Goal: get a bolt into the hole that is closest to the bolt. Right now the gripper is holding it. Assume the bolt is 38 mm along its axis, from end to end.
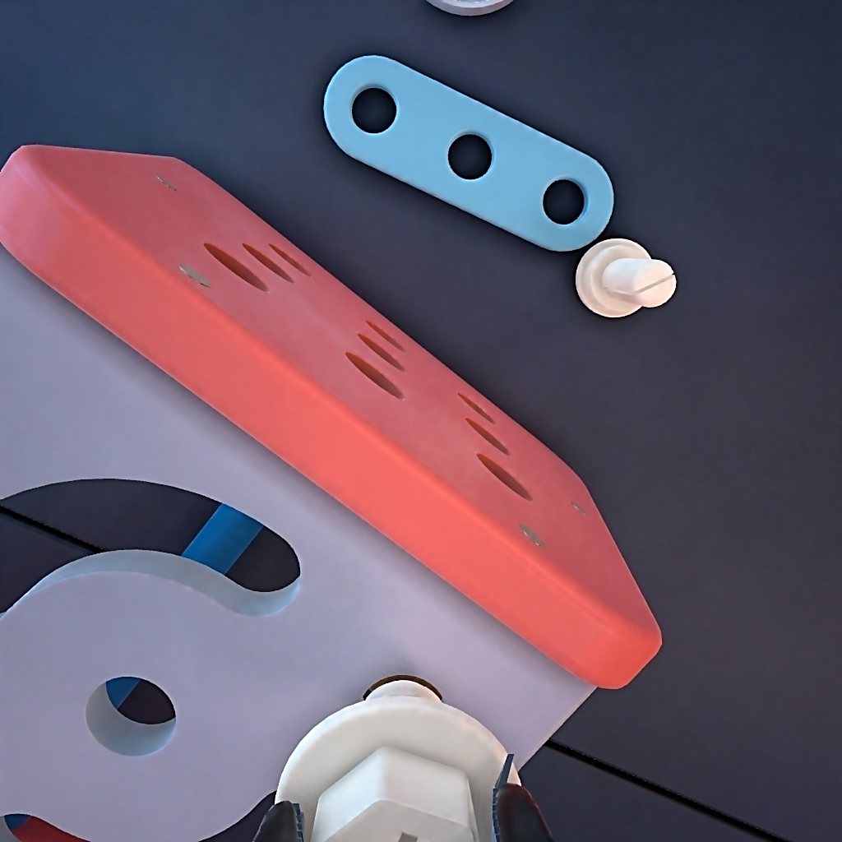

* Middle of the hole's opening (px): (402, 715)
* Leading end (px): (400, 713)
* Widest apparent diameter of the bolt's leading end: 78 px
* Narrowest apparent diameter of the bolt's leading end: 72 px
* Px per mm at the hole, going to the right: 5.8
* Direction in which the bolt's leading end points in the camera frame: [-0.01, -0.15, 0.99]
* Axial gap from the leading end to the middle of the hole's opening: 5.5 mm
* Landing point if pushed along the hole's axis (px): (401, 694)
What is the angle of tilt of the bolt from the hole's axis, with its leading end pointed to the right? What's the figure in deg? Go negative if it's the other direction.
0
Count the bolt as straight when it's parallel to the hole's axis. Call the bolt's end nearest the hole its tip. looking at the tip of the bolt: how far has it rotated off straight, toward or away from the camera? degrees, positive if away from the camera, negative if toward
+4°
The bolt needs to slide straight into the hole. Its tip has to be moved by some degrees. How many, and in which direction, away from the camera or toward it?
4 degrees, toward the camera.
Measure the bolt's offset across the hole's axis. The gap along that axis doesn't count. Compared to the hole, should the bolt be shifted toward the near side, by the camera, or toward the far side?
Toward the far side, 4.0 mm.
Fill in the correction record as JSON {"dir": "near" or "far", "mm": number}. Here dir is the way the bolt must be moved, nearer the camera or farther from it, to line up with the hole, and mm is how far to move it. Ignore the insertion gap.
{"dir": "far", "mm": 4.0}
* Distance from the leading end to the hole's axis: 4.0 mm
